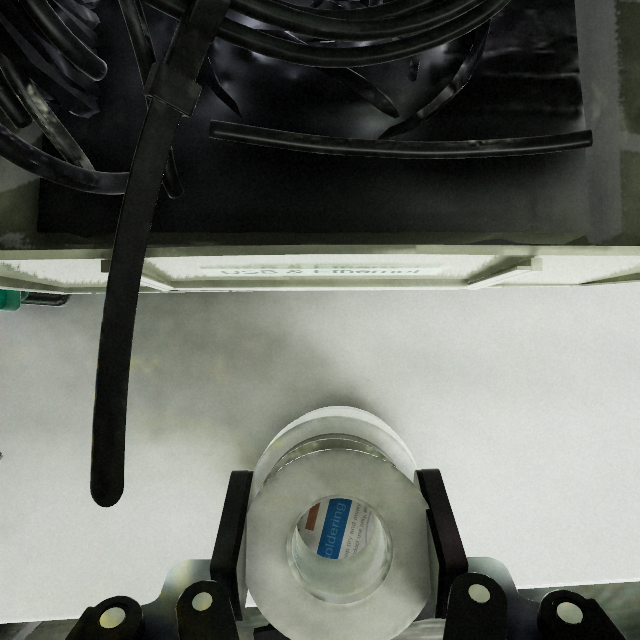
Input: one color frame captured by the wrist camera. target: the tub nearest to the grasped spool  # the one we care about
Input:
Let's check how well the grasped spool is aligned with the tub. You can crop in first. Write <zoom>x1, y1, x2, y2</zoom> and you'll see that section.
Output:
<zoom>130, 320, 450, 640</zoom>
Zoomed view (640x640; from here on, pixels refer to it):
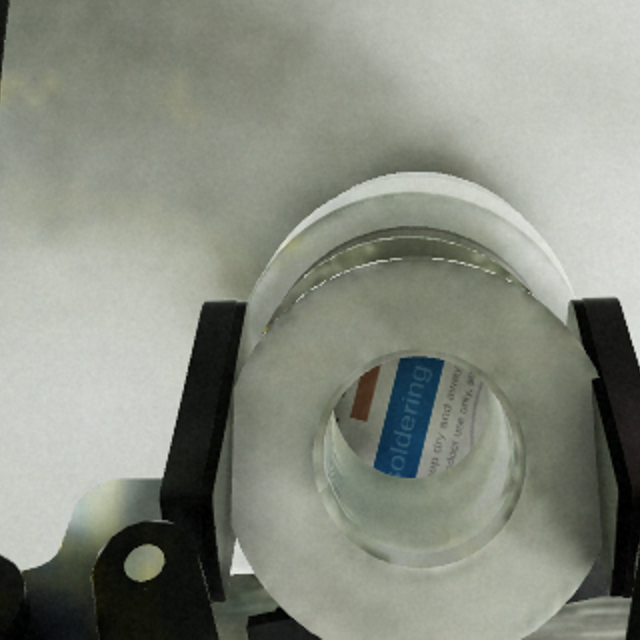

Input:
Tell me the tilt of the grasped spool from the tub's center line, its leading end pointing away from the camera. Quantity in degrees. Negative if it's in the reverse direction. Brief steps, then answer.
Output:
If it were straight, the grasped spool would be seen about 19° from end-on
It's seen about 11° from end-on
Its rear end leans 19 - 11 = 8° towards the camera, so its leading end points away from the camera
=> 8
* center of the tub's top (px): (410, 381)
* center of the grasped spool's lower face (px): (410, 396)
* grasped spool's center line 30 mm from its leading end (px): (414, 438)
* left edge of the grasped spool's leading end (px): (250, 411)
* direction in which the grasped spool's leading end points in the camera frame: [0.01, 0.17, 0.98]
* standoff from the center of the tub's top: 7.7 mm
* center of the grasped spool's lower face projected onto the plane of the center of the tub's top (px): (409, 381)
